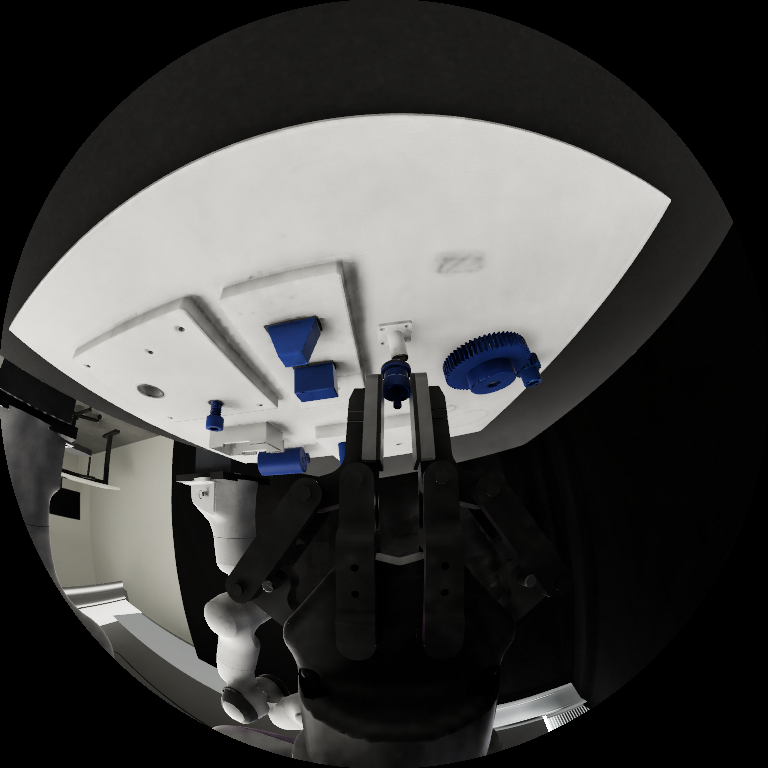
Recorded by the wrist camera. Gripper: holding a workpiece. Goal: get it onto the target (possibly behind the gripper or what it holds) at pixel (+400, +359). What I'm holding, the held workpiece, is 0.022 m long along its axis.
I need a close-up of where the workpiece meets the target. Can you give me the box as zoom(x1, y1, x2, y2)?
zoom(340, 340, 440, 440)
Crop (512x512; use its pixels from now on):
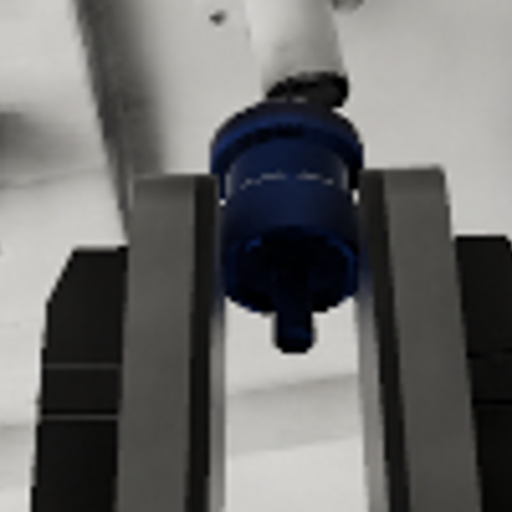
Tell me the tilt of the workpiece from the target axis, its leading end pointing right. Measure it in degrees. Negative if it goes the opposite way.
6
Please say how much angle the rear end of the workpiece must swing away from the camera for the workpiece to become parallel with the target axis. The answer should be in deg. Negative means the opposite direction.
14
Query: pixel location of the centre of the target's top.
(308, 100)
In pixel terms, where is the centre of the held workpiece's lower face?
(285, 148)
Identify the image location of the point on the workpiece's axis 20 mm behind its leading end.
(293, 326)
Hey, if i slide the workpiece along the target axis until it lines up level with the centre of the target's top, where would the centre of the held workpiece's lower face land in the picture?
(277, 108)
